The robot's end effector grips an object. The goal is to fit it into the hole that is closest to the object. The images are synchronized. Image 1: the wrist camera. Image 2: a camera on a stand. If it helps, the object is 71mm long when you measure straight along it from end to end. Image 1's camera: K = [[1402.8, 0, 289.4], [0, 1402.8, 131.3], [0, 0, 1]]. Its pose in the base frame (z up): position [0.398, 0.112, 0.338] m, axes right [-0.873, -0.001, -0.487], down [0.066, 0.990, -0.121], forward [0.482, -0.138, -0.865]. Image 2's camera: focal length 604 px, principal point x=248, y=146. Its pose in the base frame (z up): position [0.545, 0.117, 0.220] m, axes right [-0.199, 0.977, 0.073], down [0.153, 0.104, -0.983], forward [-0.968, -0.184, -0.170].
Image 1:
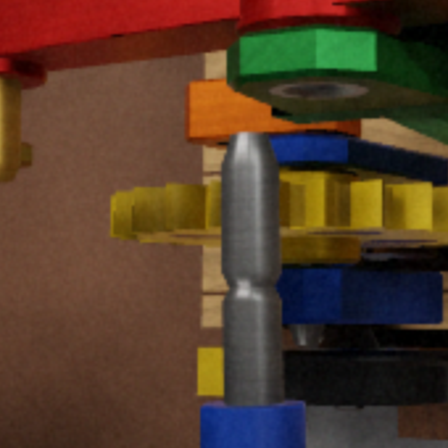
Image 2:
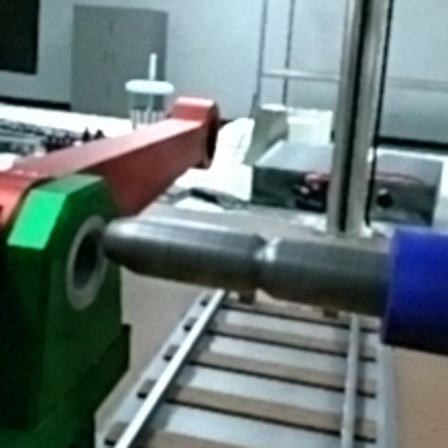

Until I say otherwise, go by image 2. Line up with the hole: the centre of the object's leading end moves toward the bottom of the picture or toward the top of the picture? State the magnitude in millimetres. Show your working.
Leading end at x=111, y=239, hole at x=88, y=261
Gap along the axis ≈ 5.7 mm
Pushed straight in, it lands at x=65, y=232
Its miss has a component of 25.6 px toward the top of the picture
Scale that way ≈ 8.31 px/mm
Offset = 25.6 / 8.31 = 3.1 mm
So: down, 3.1 mm
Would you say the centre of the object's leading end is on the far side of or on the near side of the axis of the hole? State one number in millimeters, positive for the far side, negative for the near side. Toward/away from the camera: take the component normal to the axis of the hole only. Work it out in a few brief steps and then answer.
Image 2: leading end at x=111, y=239, hole at x=88, y=261
Image 1: leading end at x=249, y=134, hole at x=318, y=89
Let g be the gap along the axis, d the offset away from image 2's camera, and s the offset downward in image 2
s ≈ -3.1 mm
In image 2 it looks 2.0 mm out along the axis: 0.92 g + 0.4 d + 0.01 s = 2.0
In image 1 it looks -8.2 mm across the axis (right is positive): 0.99 d + 0.1 s = -8.2
Solving: g = 5.7 mm, d = -8.0 mm
So: -8.0
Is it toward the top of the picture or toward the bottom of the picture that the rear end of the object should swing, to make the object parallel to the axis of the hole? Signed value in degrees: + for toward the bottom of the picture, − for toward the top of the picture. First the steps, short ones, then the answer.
Leading end at x=111, y=239
30 mm back along its center line: x=373, y=283
If it were straight, that would be at x=374, y=278
The difference has a component of 5.7 px toward the bottom of the picture
At about 9.55 px/mm, that's 5.7 / 9.55 = 0.6 mm
Its rear end leans asin(0.6 / 30) = 1° that way, so its leading end points toward the top of the picture
So: -1
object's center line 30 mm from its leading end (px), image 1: x=253, y=390
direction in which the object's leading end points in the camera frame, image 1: [-0.02, -0.99, 0.12]
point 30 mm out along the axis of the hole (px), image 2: x=320, y=298
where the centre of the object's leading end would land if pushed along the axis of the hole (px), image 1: x=249, y=87
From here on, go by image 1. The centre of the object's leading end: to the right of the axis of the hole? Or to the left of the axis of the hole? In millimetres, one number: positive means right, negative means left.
-8.3
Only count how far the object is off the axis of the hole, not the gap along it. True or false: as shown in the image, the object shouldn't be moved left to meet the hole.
True
